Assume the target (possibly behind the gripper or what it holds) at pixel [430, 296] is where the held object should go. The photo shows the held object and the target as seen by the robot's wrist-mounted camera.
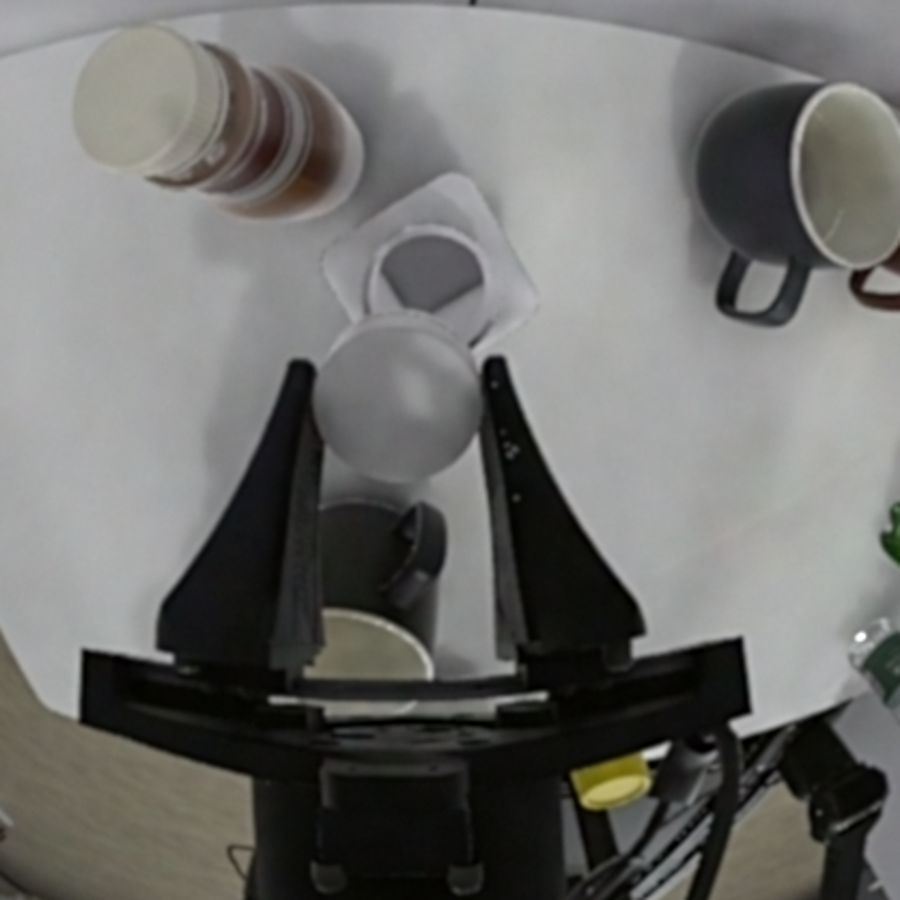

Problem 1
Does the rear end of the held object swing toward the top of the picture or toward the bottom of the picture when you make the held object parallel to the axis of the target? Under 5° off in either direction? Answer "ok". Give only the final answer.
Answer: ok

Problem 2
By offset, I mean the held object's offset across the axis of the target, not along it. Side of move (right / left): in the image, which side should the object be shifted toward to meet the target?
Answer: Right

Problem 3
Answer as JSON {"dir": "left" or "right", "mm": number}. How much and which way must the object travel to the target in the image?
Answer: {"dir": "right", "mm": 8.1}

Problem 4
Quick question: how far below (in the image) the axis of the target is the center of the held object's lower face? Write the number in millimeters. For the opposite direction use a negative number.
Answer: 23.0

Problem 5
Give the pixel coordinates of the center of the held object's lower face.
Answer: (400, 385)

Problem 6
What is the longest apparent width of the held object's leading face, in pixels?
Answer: 155

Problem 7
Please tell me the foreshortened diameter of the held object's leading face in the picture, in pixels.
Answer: 145

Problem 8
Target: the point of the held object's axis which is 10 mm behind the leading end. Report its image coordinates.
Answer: (398, 399)

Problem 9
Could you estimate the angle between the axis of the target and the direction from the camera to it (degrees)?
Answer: 9

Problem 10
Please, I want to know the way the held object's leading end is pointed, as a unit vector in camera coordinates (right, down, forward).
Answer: [-0.04, -0.27, 0.96]

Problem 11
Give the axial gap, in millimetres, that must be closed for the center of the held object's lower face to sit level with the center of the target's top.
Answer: Can't tell exactly when looking along the axis: about 0 to 6 mm. A side view would help.

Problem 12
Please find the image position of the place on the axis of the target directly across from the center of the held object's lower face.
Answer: (430, 298)
